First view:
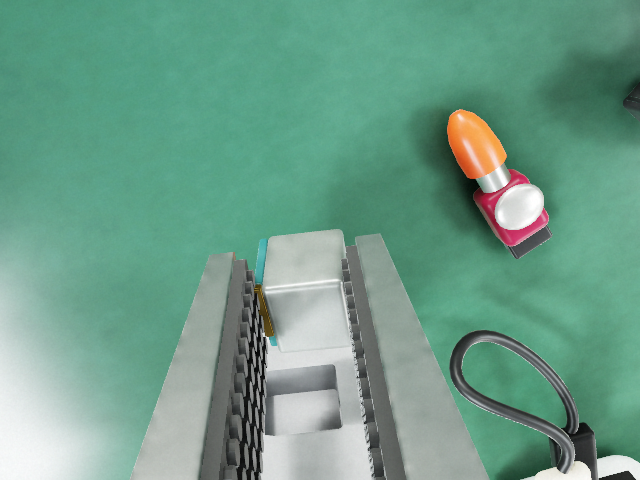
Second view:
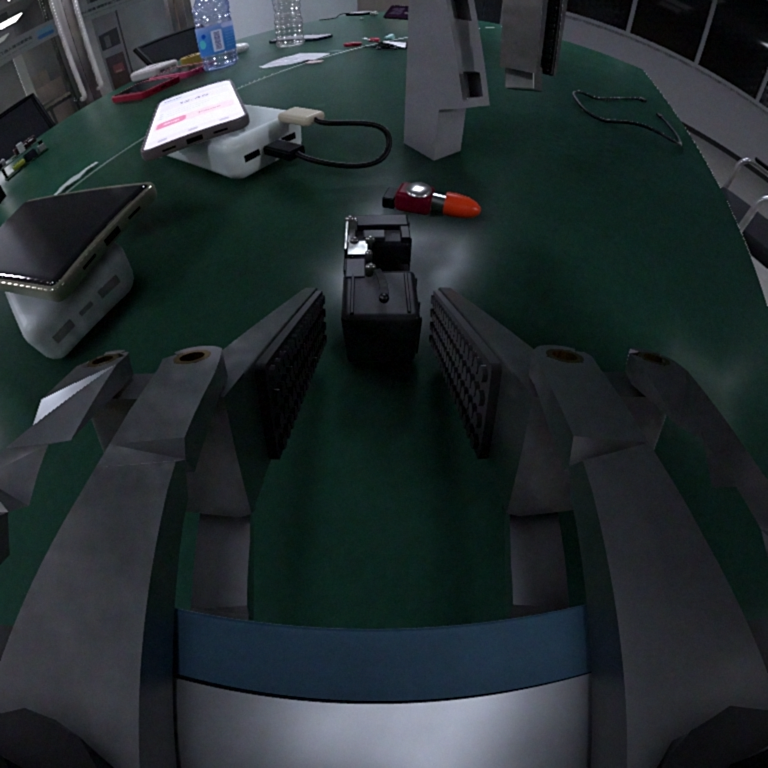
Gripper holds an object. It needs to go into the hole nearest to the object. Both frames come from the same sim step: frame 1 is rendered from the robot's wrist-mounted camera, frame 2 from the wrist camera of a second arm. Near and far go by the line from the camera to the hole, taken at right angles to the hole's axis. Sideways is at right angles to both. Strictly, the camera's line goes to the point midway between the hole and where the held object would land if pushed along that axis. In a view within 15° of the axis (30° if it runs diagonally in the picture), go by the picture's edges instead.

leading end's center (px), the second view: (510, 76)

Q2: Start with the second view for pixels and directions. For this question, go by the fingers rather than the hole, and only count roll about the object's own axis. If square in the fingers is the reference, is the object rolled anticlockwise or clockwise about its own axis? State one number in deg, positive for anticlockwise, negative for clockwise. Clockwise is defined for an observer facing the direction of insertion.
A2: -4.5
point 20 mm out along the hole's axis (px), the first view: (291, 343)
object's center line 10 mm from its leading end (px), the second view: (526, 77)
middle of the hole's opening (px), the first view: (299, 398)
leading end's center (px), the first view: (313, 323)
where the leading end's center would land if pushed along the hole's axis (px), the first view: (322, 409)

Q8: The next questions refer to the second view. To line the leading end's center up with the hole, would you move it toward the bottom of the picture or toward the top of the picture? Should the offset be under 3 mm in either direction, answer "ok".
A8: down

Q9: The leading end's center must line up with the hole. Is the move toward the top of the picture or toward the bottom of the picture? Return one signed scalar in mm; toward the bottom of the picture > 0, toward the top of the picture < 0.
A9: 4
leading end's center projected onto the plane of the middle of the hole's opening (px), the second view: (468, 79)

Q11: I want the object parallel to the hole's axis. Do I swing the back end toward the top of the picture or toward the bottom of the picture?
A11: up
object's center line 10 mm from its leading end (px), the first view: (305, 286)

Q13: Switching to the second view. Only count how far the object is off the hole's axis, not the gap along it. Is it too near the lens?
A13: Yes
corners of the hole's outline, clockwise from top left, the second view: (462, 71), (479, 71), (483, 97), (466, 98)
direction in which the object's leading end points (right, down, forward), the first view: [0.15, 0.78, 0.60]
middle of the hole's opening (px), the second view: (473, 84)
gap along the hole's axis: 30 mm

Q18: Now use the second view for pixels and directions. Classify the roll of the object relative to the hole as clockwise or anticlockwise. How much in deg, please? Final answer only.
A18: clockwise, 5.2°

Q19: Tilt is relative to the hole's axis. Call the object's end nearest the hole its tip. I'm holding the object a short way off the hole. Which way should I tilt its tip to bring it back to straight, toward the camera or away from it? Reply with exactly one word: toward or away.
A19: away
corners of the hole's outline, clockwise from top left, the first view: (259, 371), (334, 363), (343, 428), (259, 437)
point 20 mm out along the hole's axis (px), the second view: (500, 83)

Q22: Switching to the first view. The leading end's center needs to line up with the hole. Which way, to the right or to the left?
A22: left
